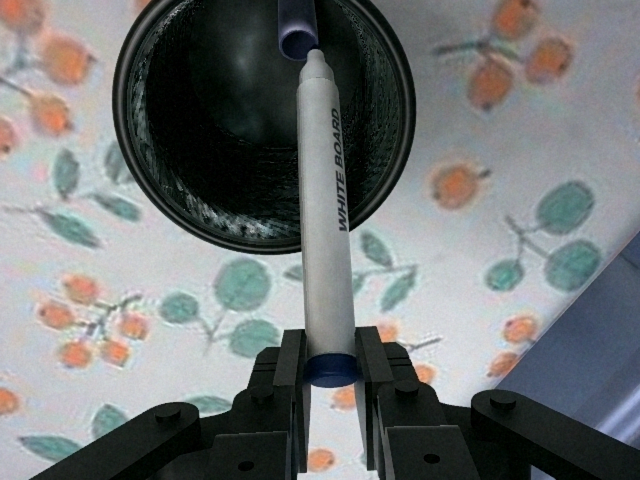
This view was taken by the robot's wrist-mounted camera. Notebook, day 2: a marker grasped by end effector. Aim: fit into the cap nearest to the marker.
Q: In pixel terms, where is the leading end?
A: x=314, y=45
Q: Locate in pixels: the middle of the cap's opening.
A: x=298, y=45
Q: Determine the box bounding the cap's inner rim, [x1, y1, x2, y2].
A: [281, 31, 315, 59]
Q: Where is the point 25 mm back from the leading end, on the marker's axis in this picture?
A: x=317, y=91
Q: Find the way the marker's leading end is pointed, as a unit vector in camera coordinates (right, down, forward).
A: [-0.04, -0.86, 0.51]
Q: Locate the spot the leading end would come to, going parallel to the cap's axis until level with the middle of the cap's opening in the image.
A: x=314, y=38
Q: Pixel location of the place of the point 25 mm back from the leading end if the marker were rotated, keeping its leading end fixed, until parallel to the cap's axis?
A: x=318, y=92
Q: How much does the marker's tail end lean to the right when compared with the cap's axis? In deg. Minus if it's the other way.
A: -1
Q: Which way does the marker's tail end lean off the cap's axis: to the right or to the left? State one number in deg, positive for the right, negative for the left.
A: -1
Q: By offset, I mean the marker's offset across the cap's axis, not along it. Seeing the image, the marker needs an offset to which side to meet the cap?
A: The left
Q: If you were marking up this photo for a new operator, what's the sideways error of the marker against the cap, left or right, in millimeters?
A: Right, 6.4 mm
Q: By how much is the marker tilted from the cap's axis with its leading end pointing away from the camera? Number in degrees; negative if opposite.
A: 1
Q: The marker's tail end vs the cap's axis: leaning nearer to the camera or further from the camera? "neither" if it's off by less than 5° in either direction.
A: neither
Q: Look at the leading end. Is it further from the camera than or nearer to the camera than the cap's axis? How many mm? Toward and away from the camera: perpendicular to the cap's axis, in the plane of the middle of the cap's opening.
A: 2.9 mm nearer
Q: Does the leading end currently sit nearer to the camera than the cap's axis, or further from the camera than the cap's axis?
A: Nearer
